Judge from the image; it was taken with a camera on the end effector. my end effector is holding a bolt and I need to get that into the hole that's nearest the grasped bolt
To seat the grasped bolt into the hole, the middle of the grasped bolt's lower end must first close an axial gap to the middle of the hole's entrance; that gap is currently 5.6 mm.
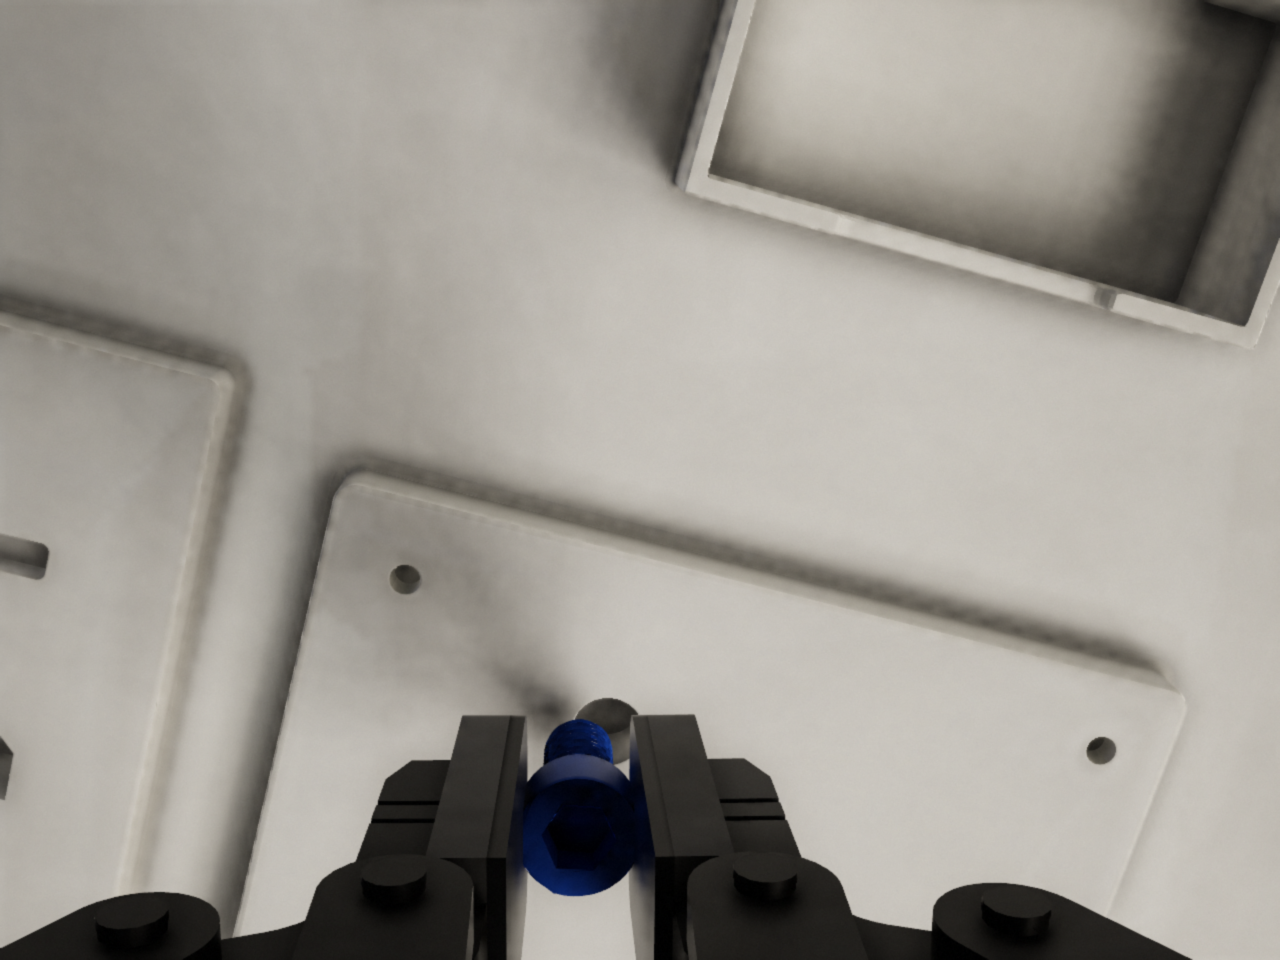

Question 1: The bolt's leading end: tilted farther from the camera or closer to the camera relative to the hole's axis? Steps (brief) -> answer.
If it were straight, the bolt would be seen about 25° from end-on
It's seen about 18° from end-on
Its back end leans 25 - 18 = 7° closer to the camera, so its leading end points farther from the camera
Answer: farther
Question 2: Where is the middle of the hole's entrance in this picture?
(607, 732)
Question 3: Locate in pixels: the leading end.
(578, 751)
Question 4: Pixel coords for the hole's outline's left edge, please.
(571, 731)
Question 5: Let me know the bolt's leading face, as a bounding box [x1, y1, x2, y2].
[544, 718, 612, 784]
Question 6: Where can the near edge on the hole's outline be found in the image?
(607, 699)
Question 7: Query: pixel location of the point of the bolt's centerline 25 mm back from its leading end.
(578, 826)
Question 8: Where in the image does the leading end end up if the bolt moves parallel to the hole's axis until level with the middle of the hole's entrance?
(579, 732)
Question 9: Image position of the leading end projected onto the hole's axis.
(607, 751)
